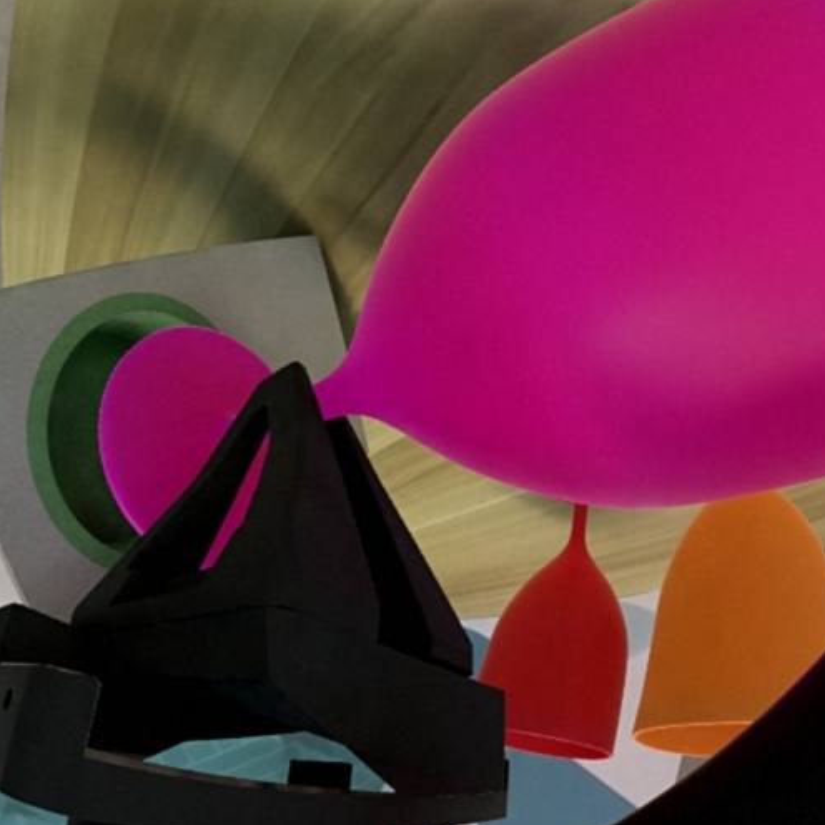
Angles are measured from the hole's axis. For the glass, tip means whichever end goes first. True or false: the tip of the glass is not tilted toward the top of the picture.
True

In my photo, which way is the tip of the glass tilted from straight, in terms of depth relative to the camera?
Away from the camera

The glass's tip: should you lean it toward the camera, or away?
toward

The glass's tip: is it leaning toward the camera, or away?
away

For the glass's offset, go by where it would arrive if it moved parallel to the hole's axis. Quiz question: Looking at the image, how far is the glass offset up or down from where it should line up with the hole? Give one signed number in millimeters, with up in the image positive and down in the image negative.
-4.5 mm

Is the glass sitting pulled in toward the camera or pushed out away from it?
Pushed out away from the camera, 4.8 mm.

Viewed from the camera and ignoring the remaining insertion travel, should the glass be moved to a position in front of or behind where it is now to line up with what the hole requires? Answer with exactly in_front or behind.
in_front

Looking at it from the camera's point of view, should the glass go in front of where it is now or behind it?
front
